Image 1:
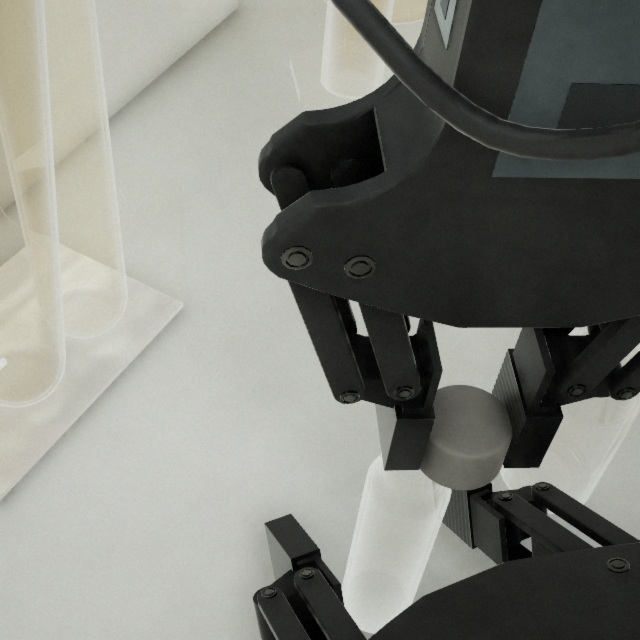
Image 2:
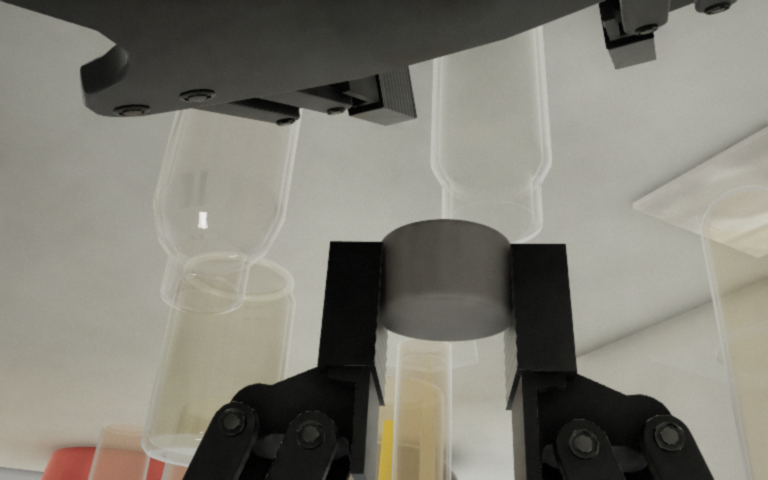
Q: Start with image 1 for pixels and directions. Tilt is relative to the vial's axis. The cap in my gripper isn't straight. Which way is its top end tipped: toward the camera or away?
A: Away from the camera.
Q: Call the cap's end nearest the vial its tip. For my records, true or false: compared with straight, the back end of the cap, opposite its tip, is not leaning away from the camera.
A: False
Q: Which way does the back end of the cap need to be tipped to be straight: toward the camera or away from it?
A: The back end needs to be tipped toward the camera.
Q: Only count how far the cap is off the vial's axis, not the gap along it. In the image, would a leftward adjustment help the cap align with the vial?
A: Yes
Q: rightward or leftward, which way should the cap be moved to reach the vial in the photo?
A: leftward
